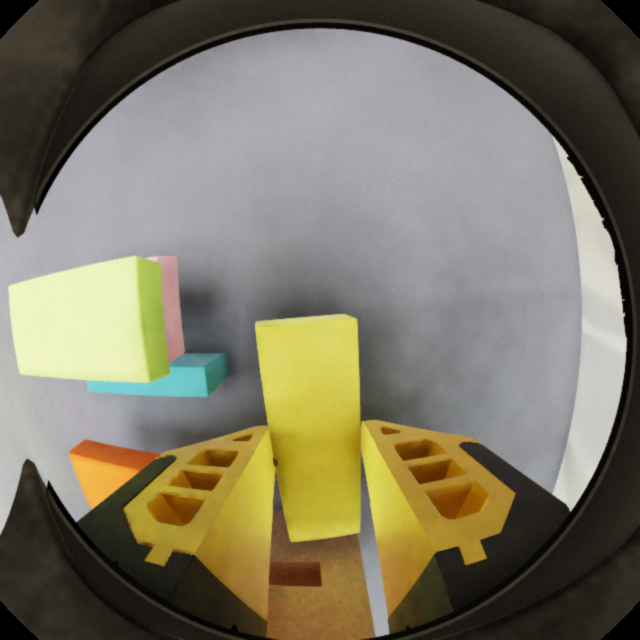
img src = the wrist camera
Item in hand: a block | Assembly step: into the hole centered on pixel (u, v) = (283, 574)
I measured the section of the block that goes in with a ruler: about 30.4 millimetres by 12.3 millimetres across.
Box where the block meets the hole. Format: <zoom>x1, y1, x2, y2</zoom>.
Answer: <zoom>130, 250, 520, 640</zoom>
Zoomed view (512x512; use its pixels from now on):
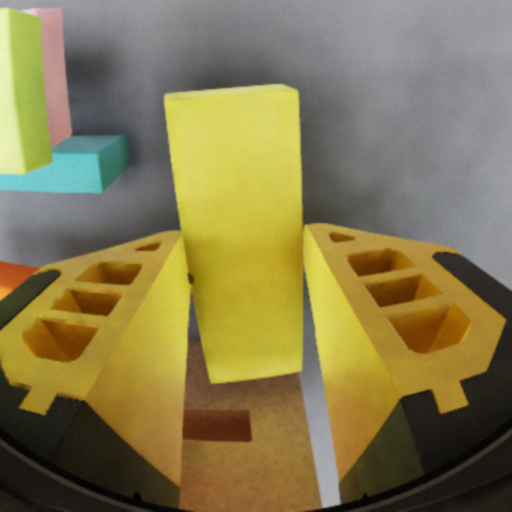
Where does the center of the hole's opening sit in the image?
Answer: (202, 425)
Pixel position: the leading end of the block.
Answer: (253, 368)
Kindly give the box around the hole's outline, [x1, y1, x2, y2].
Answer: [153, 408, 251, 441]
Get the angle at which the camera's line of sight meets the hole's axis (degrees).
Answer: 35°
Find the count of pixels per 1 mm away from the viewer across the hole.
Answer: 2.2
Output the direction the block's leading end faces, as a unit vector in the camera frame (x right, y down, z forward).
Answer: [0.07, 0.98, 0.16]
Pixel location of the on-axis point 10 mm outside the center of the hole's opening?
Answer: (198, 409)
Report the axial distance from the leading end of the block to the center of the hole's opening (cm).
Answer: 1.62 cm
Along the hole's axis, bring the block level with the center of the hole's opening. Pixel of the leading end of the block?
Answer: (255, 396)
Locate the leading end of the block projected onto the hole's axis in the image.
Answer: (195, 398)
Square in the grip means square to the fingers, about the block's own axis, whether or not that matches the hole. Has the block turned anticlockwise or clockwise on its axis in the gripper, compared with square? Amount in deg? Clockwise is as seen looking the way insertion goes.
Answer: Anticlockwise, 9°
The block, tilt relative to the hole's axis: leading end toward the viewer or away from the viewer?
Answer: Away
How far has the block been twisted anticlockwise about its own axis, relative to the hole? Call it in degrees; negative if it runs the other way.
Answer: 9
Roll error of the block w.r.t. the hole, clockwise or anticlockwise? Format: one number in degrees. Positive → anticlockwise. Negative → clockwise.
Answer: 9
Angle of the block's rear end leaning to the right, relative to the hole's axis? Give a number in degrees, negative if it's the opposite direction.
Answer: -1
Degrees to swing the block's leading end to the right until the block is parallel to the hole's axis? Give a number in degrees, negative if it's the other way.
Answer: -1
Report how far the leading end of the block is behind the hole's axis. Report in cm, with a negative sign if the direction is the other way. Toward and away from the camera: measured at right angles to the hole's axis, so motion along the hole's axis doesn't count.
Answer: 1.09
